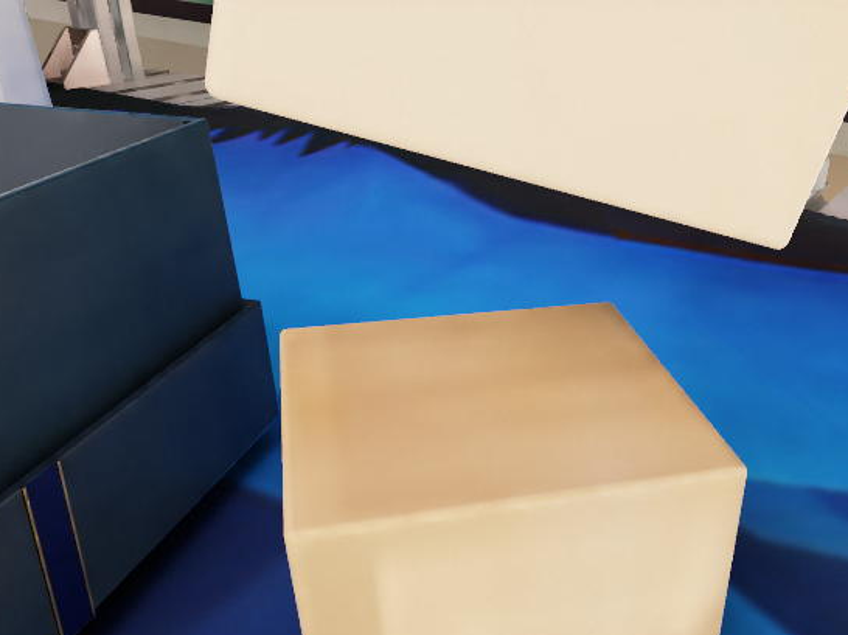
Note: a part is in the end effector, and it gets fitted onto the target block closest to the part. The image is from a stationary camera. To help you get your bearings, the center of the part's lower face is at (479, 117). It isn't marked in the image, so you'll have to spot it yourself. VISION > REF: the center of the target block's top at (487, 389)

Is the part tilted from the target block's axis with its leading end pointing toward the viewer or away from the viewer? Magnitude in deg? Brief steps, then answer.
If it were straight, the part would be seen about 78° from end-on
It's seen about 81° from end-on
Its top leans 81 - 78 = 3° away from the viewer, so its leading end points toward the viewer
Answer: 3° toward

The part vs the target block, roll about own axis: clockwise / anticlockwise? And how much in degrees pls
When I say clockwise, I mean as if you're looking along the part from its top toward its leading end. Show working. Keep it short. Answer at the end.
Across its leading end, its midline runs from (221, 41) to (684, 178)
Matched to the target block, that would run from (221, 41) to (683, 177)
So it's rolled about 1° clockwise
Answer: 1° clockwise

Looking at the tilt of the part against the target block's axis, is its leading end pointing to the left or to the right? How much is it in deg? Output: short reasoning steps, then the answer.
Leading end at (479, 117)
10 mm back along its center line: (501, 32)
If it were straight, that would be at (476, 28)
The difference has a component of 24.2 px to the right
At about 8.52 px/mm, that's 24.2 / 8.52 = 2.8 mm
Its top leans asin(2.8 / 10) = 16° that way, so its leading end points to the left
Answer: 16° left

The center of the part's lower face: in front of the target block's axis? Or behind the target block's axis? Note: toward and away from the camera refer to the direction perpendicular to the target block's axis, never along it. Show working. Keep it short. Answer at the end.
Leading end at (479, 117), target block at (487, 389)
Gap along the axis ≈ 40.2 mm
Pushed straight on, it lands at (486, 400)
Its miss has a component of 11.6 px toward the viewer
Scale that way ≈ 3.23 px/mm
Offset = 11.6 / 3.23 = 3.6 mm
Answer: in front

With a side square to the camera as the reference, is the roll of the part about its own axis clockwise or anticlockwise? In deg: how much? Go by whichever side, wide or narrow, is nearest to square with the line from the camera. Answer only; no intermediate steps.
13° anticlockwise
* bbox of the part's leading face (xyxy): [202, 8, 787, 254]
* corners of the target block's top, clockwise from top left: (277, 327), (612, 299), (753, 468), (281, 537)
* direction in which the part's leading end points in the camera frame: [-0.32, 0.84, 0.44]
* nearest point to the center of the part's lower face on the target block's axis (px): (480, 111)
